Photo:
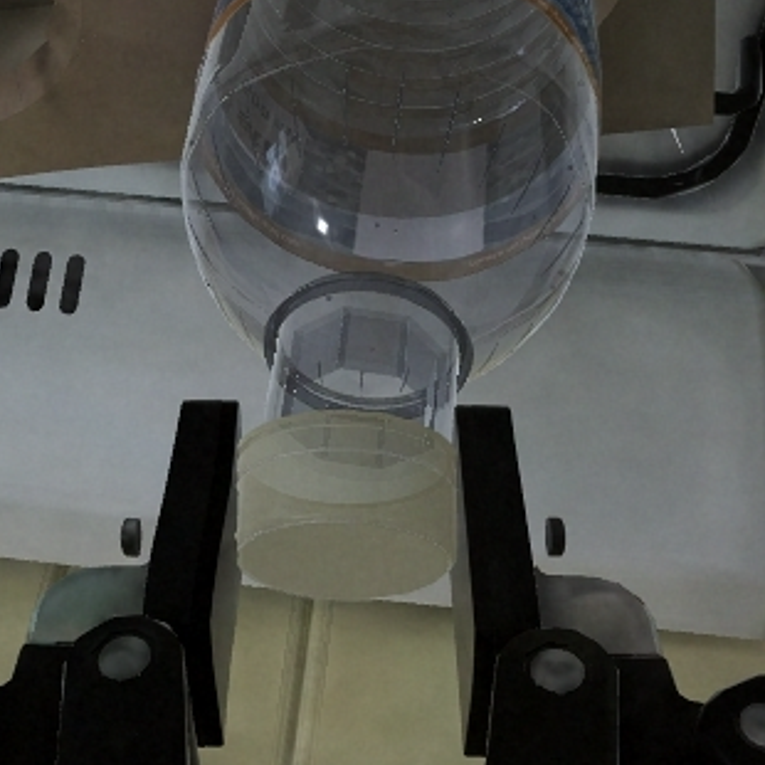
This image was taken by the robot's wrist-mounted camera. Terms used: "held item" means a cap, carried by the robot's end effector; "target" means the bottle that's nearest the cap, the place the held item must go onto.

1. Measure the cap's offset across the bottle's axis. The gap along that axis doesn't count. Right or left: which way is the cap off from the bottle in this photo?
It's off to the left.

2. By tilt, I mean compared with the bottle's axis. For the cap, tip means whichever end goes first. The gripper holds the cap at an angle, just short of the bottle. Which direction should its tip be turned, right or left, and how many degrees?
Right, 5 degrees

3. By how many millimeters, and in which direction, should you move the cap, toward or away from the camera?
4.3 mm away from the camera

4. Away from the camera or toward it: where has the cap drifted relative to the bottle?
Toward it

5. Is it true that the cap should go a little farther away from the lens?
Yes

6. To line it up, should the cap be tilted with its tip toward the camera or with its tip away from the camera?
Tilt it 12° with its tip away from the camera.

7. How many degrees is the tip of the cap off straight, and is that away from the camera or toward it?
12°, toward the camera

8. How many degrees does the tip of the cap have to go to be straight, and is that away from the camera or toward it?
12°, away from the camera
